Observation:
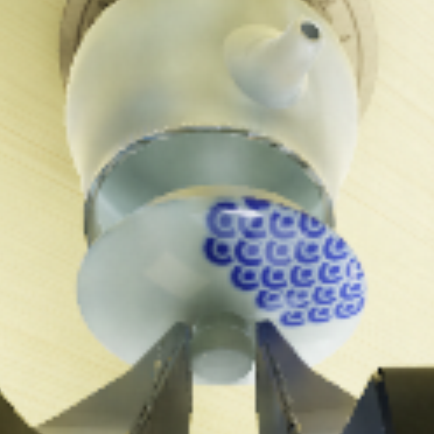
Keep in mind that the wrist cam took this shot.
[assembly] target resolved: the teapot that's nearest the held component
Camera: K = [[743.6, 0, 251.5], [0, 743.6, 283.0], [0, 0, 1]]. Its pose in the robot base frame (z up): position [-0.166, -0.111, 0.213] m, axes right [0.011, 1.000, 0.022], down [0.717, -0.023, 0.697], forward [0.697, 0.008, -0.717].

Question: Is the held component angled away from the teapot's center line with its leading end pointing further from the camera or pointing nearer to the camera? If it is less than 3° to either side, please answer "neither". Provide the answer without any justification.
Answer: Nearer
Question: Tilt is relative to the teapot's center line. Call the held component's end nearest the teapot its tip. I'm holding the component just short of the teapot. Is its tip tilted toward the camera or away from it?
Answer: Toward the camera.
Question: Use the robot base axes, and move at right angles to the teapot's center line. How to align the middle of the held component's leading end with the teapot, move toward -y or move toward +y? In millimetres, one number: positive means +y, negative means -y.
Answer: -3
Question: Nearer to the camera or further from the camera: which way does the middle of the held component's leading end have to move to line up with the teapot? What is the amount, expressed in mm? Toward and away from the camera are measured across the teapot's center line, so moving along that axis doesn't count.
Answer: Further, 3 mm
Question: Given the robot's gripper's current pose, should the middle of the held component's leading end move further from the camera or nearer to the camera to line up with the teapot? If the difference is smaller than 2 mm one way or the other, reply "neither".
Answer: Further
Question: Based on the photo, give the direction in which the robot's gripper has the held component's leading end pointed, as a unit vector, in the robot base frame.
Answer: [-0.08, 0.01, -1.00]
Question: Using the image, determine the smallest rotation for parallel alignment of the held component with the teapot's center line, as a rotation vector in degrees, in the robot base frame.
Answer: [0, -5, 0]
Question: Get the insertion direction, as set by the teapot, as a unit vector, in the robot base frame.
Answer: [0.00, 0.00, -1.00]
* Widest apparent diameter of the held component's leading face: 225 px
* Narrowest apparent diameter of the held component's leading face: 153 px
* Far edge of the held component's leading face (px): [220, 334]
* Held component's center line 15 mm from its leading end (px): [221, 318]
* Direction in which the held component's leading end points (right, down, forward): [-0.01, -0.75, 0.66]
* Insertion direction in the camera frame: [-0.02, -0.70, 0.72]
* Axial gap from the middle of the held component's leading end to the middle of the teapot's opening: 15 mm
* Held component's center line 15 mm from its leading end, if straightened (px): [222, 314]
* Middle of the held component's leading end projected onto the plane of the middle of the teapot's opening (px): [223, 224]
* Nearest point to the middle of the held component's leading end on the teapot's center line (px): [208, 277]
